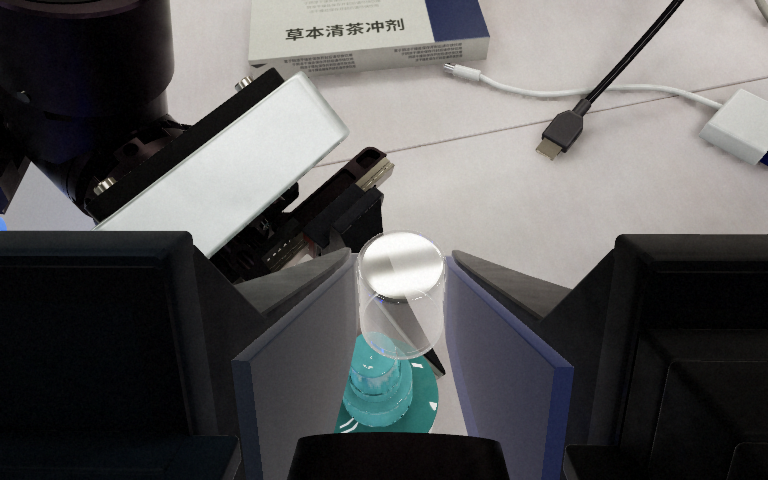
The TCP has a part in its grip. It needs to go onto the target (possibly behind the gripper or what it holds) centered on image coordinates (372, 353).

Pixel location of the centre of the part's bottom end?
(401, 321)
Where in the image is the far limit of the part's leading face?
(397, 286)
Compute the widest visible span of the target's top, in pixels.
49
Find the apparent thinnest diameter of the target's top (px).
47
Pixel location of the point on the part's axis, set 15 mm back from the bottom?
(401, 289)
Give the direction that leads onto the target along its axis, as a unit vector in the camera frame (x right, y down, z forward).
[0.04, 0.52, 0.86]
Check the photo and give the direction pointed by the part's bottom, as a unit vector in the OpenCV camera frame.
[0.03, 0.61, 0.79]
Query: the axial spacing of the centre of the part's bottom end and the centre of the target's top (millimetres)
28.8
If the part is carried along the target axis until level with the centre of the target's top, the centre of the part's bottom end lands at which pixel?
(402, 357)
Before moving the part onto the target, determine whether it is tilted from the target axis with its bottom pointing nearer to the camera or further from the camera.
Nearer
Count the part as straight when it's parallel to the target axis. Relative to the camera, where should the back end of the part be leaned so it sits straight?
Toward the camera
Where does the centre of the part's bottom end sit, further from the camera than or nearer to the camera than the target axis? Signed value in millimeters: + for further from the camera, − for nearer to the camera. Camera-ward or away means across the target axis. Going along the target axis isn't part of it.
-2.0
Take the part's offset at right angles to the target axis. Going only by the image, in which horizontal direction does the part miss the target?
Rightward
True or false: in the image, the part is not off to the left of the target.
True
